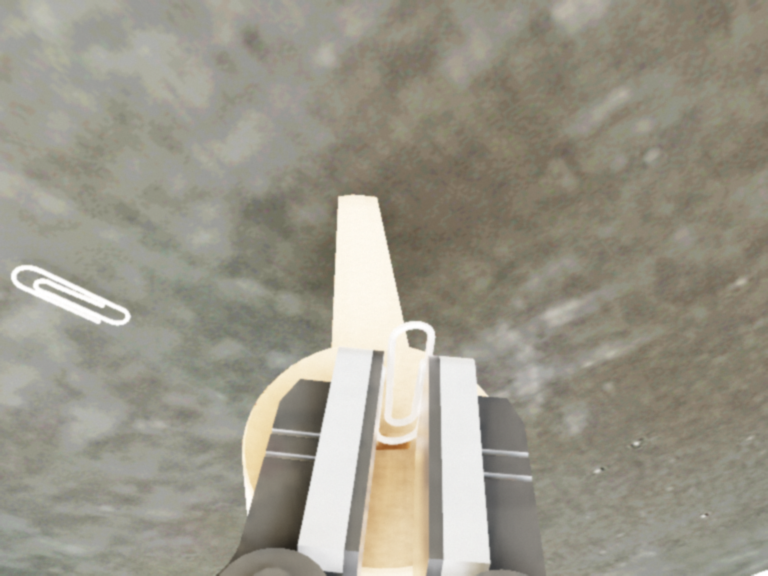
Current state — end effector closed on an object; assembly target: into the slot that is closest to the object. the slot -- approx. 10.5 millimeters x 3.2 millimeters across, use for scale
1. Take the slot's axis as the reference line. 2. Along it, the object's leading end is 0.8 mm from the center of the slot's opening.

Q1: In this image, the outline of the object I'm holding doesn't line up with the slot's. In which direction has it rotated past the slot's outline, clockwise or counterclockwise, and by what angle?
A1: Counterclockwise, 5°.
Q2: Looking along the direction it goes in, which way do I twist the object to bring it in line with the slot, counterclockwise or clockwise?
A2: Twist it 5° clockwise.
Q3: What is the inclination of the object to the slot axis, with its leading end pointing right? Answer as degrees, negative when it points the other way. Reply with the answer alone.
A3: 1
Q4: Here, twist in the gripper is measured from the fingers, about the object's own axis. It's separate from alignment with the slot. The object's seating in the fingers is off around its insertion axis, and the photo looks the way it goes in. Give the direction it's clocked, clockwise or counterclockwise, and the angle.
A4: counterclockwise, 13°
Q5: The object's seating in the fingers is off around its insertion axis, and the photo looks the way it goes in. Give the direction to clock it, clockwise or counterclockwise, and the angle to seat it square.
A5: clockwise, 13°
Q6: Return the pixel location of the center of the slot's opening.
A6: x=379, y=441
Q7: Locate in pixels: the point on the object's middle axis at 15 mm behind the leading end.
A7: x=402, y=386
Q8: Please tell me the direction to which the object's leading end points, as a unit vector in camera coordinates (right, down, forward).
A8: [-0.06, 0.71, 0.70]
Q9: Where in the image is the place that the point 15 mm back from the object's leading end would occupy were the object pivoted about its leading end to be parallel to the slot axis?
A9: x=404, y=385
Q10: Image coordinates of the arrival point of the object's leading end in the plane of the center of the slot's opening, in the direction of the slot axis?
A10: x=395, y=445
